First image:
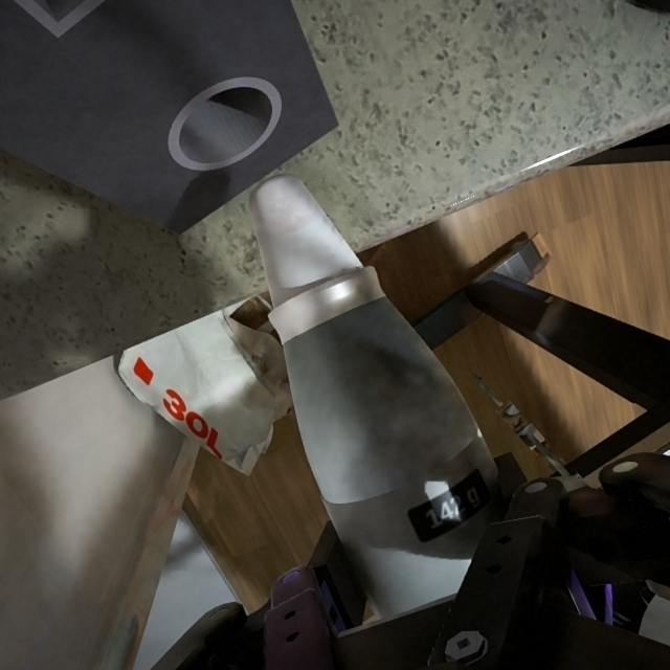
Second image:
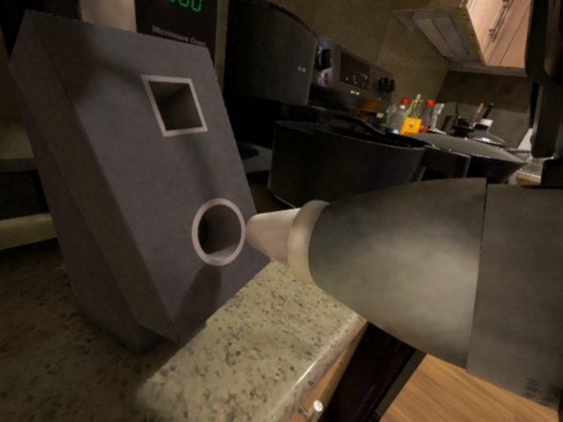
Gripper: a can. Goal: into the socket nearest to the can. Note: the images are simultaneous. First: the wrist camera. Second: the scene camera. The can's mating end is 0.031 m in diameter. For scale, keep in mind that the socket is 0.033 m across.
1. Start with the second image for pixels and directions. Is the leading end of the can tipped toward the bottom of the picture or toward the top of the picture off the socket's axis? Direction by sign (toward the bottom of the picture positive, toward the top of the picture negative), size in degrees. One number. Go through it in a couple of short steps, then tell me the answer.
Leading end at (254, 230)
50 mm back along its center line: (337, 246)
If it were straight, that would be at (341, 229)
The difference has a component of 16.8 px toward the bottom of the picture
At about 2.4 px/mm, that's 16.8 / 2.4 = 7.0 mm
Its back end leans asin(7.0 / 50) = 8° that way, so its leading end points toward the top of the picture
So: -8

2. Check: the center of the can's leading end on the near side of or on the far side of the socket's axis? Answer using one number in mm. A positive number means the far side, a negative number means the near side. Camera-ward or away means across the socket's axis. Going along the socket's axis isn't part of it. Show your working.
The second image: leading end at (254, 230), socket at (221, 231)
The first image: leading end at (271, 184), socket at (227, 128)
Let g be the gap along the axis, d the offset away from the second image's camera, and s the offset downward in the second image
s ≈ -0.9 mm
In the second image it looks 17.7 mm out along the axis: 0.64 g + 0.77 d = 17.7
In the first image it looks 2.9 mm across the axis (right is positive): 0.95 d - 0.31 s = 2.9
Solving: g = 24.3 mm, d = 2.8 mm
So: 2.8

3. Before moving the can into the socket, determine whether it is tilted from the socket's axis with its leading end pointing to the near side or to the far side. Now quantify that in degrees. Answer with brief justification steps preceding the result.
If it were straight, the can would be seen about 47° from end-on
It's seen about 44° from end-on
Its back end leans 47 - 44 = 3° to the near side, so its leading end points to the far side
So: Far side, 3 degrees
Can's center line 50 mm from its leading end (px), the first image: (337, 327)
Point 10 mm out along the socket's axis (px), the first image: (241, 152)
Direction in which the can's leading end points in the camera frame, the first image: [-0.42, -0.91, 0.02]
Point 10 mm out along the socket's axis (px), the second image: (233, 231)
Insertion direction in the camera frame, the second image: [-0.81, 0.05, 0.59]
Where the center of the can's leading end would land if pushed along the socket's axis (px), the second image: (225, 230)
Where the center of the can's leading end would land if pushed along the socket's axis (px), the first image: (234, 123)
